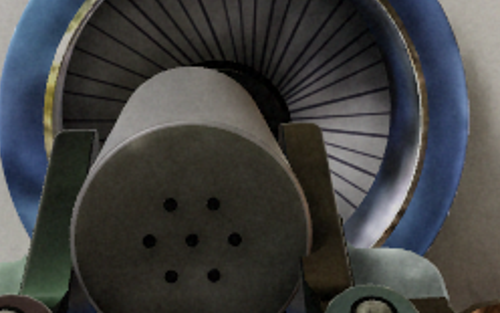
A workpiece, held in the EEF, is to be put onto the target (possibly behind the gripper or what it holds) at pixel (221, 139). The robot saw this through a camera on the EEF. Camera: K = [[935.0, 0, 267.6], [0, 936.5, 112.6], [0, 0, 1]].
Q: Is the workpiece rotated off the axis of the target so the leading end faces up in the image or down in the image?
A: Up
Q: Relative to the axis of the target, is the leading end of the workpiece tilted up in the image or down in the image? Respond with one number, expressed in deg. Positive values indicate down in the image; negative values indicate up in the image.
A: -2
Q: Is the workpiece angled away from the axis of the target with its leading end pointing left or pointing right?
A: Right
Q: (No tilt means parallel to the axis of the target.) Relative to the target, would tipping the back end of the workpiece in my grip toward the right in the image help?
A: Yes
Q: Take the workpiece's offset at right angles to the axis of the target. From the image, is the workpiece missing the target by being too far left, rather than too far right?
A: Yes
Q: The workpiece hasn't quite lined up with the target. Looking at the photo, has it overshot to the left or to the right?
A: It has overshot to the left.
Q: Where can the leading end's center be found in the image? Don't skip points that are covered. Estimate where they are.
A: [191, 140]
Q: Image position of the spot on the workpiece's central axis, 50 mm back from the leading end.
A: [191, 192]
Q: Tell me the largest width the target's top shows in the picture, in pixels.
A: 139 px
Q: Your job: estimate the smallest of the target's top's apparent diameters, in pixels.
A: 134 px
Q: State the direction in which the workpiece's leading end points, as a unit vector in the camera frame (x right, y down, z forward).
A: [-0.08, -0.14, 0.99]
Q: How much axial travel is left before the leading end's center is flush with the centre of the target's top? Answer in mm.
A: Can't tell exactly when looking along the axis: roughly 0 to 10 mm. A side view would help.
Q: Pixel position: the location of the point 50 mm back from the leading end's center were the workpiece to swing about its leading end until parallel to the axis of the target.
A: [208, 181]
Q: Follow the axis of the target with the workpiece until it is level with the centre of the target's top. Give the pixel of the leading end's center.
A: [190, 139]
